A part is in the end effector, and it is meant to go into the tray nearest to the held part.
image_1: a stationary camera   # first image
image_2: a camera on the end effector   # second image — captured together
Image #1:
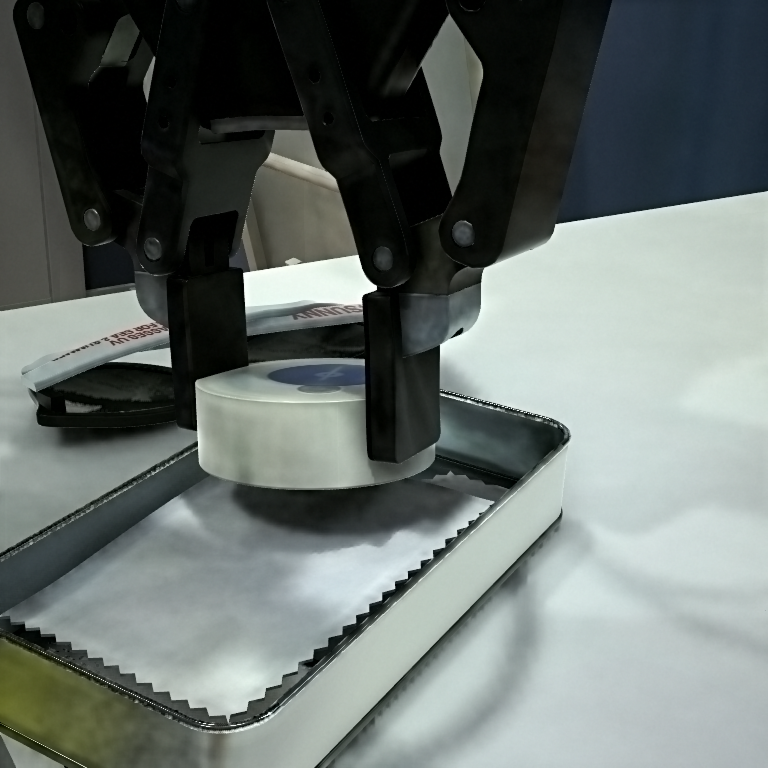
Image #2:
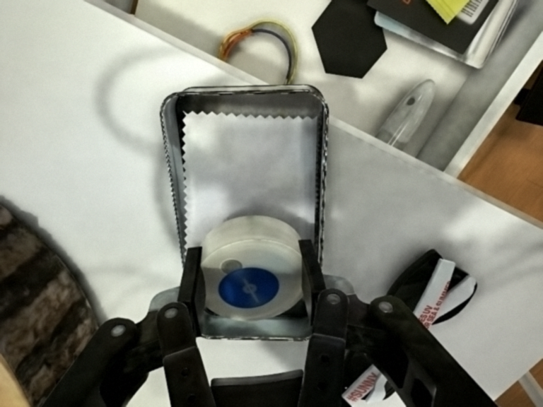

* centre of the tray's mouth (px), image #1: (301, 499)
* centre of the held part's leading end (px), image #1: (317, 458)
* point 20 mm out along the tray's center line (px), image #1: (301, 422)
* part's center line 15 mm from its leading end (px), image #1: (316, 397)
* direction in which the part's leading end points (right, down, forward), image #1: [0.01, 0.98, 0.19]
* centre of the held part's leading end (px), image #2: (251, 256)
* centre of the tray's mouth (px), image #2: (249, 236)
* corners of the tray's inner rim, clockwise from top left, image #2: (159, 95), (327, 92), (316, 340), (195, 337)
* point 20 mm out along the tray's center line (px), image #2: (244, 256)
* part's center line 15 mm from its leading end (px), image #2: (253, 276)
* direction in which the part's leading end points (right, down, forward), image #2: [-0.10, -0.55, 0.83]
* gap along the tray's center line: 6.4 mm
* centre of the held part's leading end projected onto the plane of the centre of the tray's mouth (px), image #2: (253, 250)
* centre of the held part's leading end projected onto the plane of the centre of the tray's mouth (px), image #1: (317, 482)
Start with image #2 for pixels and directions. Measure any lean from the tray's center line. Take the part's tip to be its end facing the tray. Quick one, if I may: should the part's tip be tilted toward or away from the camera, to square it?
Away
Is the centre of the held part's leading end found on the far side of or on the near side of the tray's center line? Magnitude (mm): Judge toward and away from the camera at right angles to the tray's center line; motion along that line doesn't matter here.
8.4 mm to the far side
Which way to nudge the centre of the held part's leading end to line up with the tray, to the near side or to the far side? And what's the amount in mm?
8.4 mm to the near side
